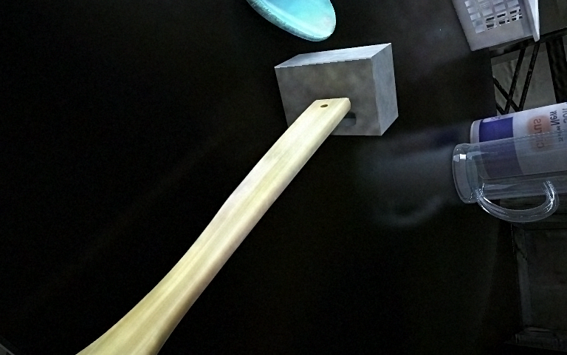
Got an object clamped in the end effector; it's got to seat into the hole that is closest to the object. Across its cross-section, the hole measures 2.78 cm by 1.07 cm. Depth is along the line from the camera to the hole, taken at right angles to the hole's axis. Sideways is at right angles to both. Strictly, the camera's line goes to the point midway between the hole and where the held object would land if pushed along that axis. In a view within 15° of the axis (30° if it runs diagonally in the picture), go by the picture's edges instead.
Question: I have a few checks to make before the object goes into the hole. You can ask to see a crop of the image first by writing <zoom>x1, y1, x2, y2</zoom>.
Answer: <zoom>240, 50, 390, 200</zoom>
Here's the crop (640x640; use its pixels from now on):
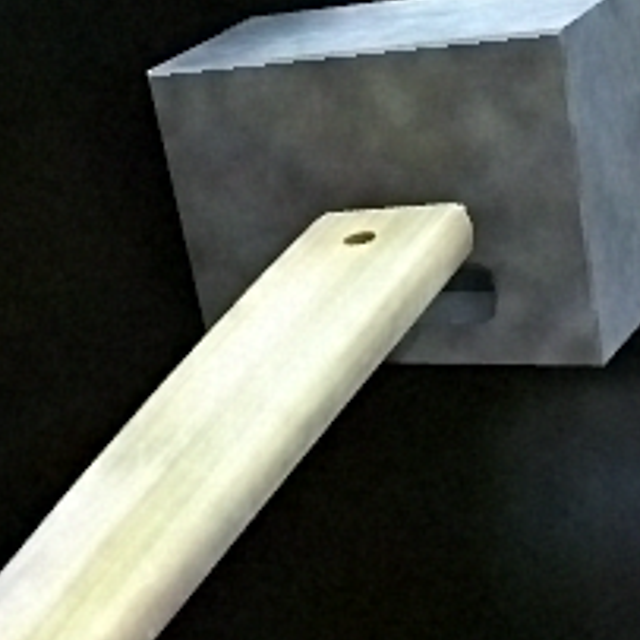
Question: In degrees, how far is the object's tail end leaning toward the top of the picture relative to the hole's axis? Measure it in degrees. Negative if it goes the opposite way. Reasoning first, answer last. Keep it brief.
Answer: Leading end at (397, 229)
50 mm back along its center line: (262, 392)
If it were straight, that would be at (237, 355)
The difference has a component of 44.2 px toward the bottom of the picture
At about 7.31 px/mm, that's 44.2 / 7.31 = 6.0 mm
Its tail end leans asin(6.0 / 50) = 7° that way, so its leading end points toward the top of the picture
Answer: -7
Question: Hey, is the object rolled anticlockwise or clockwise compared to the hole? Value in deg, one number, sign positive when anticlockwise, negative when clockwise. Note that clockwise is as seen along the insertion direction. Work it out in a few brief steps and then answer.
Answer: Across its leading end, its midline runs from (391, 205) to (403, 253)
Matched to the hole, that would run from (391, 205) to (402, 253)
So it's rolled about 1° anticlockwise
Answer: 1
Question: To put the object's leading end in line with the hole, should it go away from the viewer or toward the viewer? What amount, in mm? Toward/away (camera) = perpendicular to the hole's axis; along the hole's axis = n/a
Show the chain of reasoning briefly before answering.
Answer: Leading end at (397, 229), hole at (419, 293)
Gap along the axis ≈ 8.8 mm
Pushed straight in, it lands at (421, 210)
Its miss has a component of 53.3 px toward the viewer
Scale that way ≈ 5.24 px/mm
Offset = 53.3 / 5.24 = 10.2 mm
Answer: Away, 10.2 mm
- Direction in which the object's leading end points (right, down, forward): [0.46, -0.57, 0.68]
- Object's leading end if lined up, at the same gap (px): (396, 314)
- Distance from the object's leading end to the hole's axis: 14.5 mm
